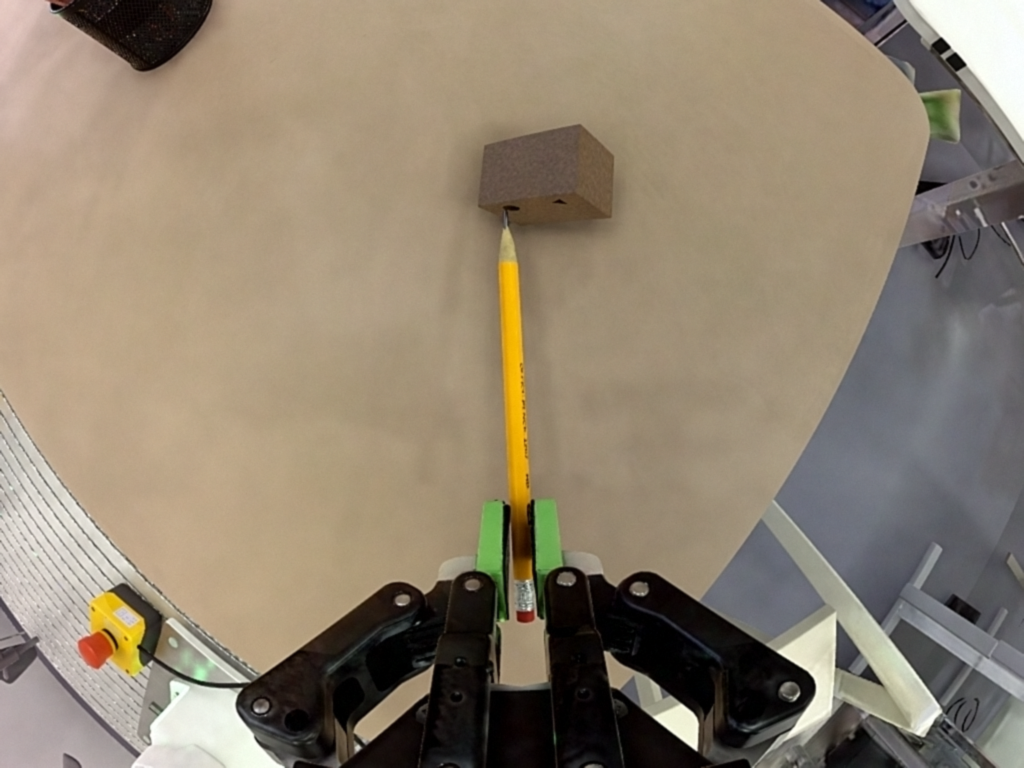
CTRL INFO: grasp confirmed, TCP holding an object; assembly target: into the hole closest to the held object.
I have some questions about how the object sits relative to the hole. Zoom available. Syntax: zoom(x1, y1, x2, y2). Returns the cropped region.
zoom(470, 180, 570, 280)
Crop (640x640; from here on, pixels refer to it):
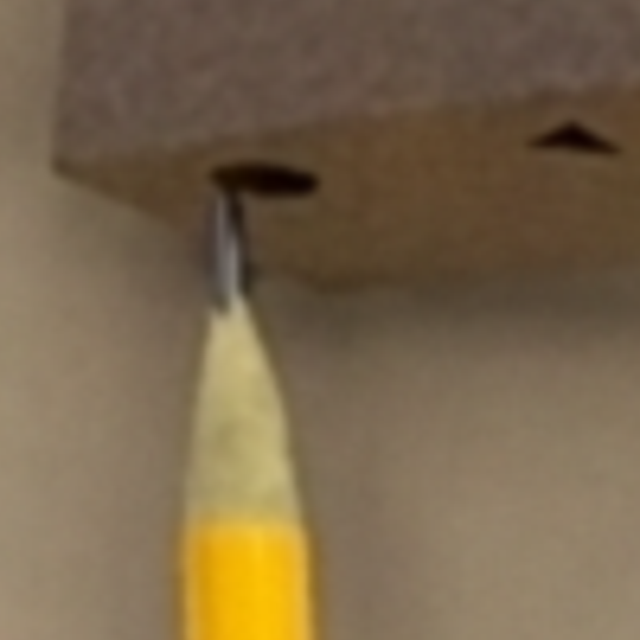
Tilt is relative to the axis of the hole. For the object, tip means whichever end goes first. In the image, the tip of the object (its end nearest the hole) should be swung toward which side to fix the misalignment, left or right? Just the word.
right
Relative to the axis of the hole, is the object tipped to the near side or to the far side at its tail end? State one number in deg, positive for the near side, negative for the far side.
+14.5
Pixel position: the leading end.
(226, 189)
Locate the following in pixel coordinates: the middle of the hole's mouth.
(264, 180)
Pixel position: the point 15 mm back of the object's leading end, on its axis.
(236, 388)
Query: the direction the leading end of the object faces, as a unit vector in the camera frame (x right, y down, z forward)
[-0.05, -0.98, 0.18]
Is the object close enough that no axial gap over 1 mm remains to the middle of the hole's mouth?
Yes
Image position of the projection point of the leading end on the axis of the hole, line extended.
(262, 193)
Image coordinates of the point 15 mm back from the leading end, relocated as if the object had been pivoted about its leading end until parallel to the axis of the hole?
(205, 407)
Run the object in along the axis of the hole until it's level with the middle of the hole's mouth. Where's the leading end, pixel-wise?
(227, 176)
